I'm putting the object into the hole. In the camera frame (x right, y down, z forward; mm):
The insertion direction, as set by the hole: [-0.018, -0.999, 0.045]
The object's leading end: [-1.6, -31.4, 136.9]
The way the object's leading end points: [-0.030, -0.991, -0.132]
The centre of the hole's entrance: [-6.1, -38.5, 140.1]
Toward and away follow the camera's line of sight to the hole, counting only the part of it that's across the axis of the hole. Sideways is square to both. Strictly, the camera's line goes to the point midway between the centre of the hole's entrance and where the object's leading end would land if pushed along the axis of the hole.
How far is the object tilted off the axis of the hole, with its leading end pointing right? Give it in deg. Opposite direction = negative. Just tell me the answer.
-1

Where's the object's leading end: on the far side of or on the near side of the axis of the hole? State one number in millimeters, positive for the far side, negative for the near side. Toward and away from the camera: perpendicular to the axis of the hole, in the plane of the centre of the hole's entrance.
-2.9

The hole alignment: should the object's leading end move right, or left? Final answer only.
left

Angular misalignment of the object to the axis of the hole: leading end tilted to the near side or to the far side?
near side
